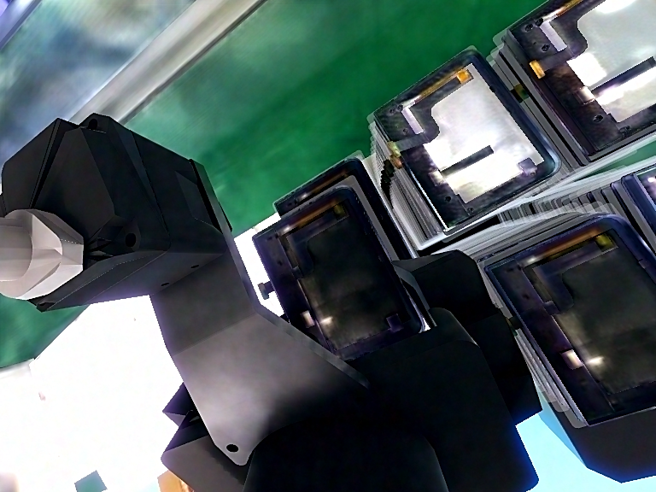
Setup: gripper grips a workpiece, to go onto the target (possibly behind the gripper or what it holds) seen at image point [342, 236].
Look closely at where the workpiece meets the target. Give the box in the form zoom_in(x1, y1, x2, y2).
zoom_in(140, 110, 500, 470)
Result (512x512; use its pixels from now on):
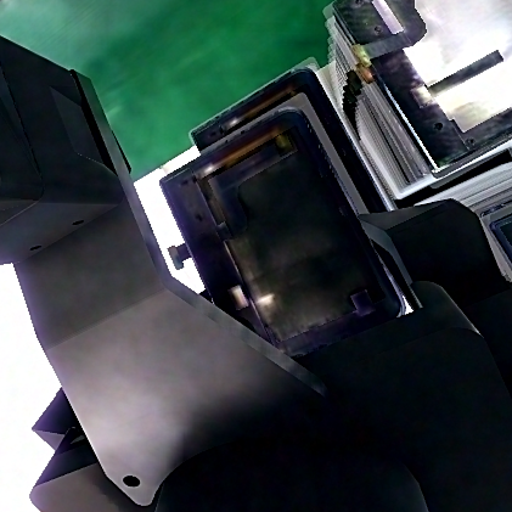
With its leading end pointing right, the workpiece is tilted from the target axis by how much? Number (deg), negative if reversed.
-1
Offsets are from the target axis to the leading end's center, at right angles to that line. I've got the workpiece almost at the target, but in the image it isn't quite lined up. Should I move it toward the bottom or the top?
top
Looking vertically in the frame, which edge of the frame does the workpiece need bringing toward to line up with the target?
The top edge
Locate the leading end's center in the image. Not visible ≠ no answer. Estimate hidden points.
(275, 240)
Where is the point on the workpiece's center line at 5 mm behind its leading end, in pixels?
(273, 242)
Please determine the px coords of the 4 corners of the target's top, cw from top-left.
(189, 132), (308, 59), (405, 235), (266, 298)
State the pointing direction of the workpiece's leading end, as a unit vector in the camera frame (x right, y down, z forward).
[0.24, 0.03, 0.97]
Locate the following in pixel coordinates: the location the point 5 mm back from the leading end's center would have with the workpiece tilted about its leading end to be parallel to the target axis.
(273, 241)
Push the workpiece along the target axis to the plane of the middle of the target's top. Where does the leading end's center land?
(285, 236)
